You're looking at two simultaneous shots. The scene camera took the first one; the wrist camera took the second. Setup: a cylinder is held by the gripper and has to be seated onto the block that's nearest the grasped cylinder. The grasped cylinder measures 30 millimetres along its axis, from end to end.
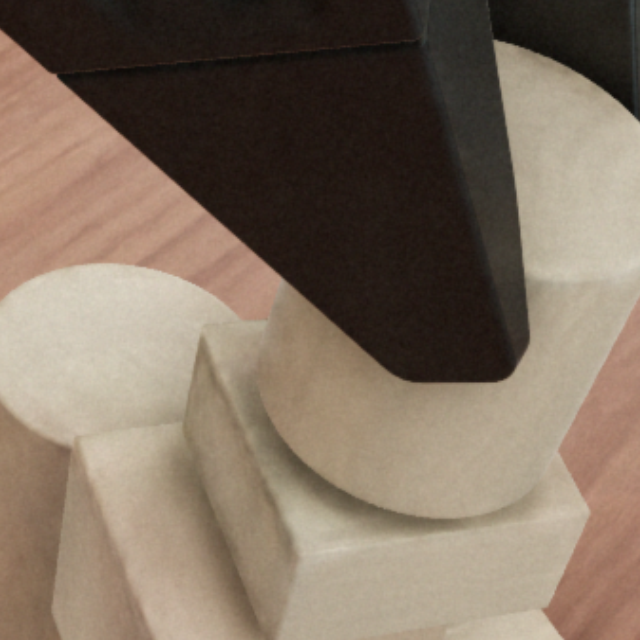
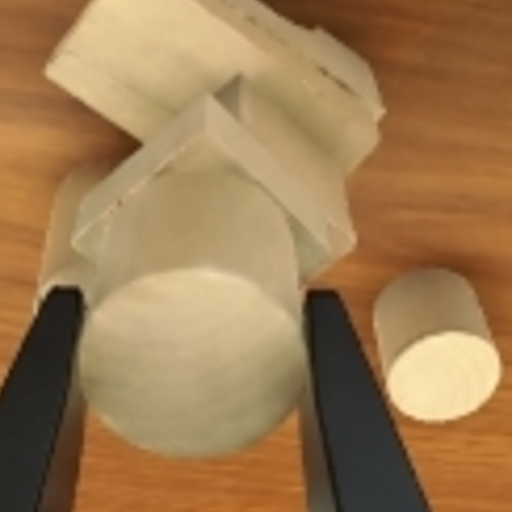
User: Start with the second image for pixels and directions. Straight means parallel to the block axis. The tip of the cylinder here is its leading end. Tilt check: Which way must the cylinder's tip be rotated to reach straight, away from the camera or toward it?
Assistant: The tip must be rotated 4° toward the camera.
